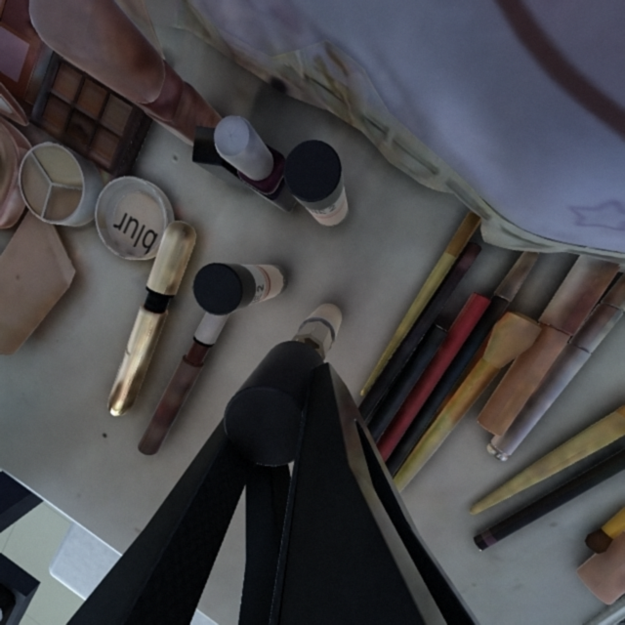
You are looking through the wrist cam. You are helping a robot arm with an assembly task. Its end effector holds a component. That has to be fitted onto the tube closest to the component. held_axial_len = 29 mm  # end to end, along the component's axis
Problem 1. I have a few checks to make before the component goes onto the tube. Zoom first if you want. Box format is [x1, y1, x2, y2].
[230, 310, 380, 460]
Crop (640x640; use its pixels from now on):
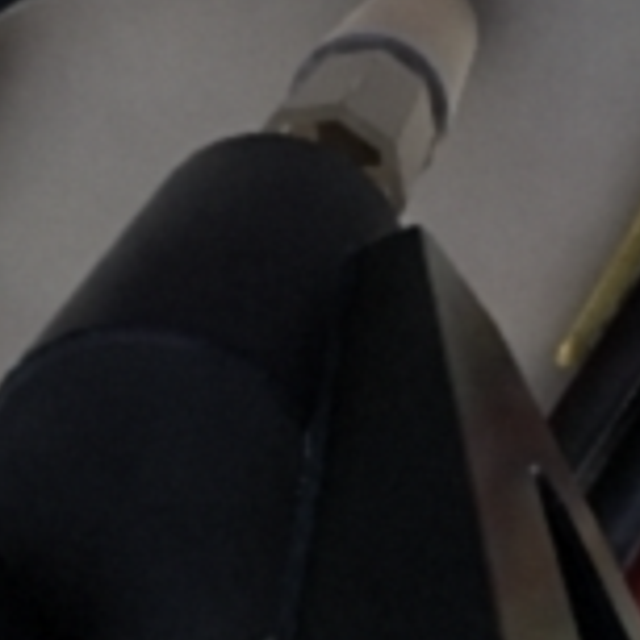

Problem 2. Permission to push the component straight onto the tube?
No. Tilt the component's back end 5 degrees toward the top of the picture, pivoting on its leading end. Then push it straight on.
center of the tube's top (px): [320, 185]
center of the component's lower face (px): [275, 256]
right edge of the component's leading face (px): [410, 262]
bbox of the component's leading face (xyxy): [146, 129, 409, 377]
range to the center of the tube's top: 10.6 cm
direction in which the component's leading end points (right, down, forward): [0.15, -0.23, 0.96]
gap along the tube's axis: 17 mm
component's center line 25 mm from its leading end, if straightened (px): [169, 423]
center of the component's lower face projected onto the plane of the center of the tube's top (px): [320, 186]
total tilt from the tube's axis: 5 degrees
